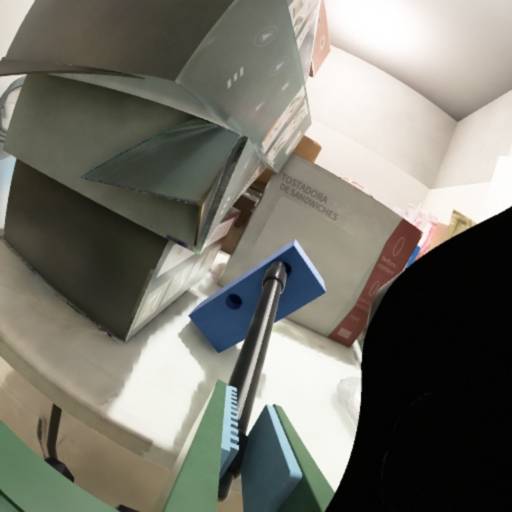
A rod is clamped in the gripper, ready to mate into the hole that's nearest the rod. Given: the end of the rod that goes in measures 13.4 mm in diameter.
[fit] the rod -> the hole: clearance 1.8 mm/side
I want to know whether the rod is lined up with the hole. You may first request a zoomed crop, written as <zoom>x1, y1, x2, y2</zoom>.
<zoom>240, 210, 340, 310</zoom>
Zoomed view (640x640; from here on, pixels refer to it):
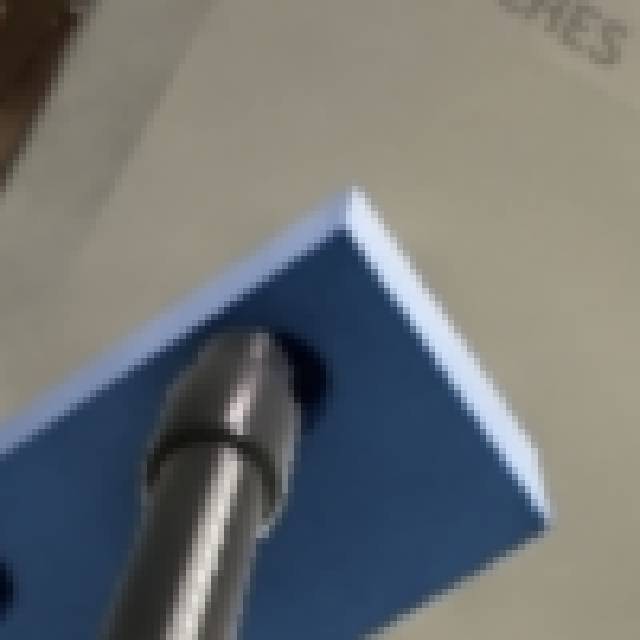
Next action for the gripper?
Tilt the rod's back end 7 degrees towards the camera, pivoting on its leading end. Move the rod 4.4 mm right and 1.8 mm away from the camera. Then guide it straight in.
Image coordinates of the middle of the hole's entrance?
[270, 387]
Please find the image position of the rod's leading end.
[244, 369]
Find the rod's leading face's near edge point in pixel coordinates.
[259, 327]
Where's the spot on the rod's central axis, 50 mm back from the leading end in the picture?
[199, 530]
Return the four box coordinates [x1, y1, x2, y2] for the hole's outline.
[212, 330, 329, 443]
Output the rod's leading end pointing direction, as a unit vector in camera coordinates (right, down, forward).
[0.18, -0.34, 0.92]
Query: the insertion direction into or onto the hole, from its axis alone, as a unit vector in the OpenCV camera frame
[0.18, -0.21, 0.96]
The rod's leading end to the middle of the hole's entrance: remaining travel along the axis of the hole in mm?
Unclear from this far: probably 0 to 24 mm. A closer look would help.
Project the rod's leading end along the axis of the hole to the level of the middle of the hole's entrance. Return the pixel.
[245, 366]
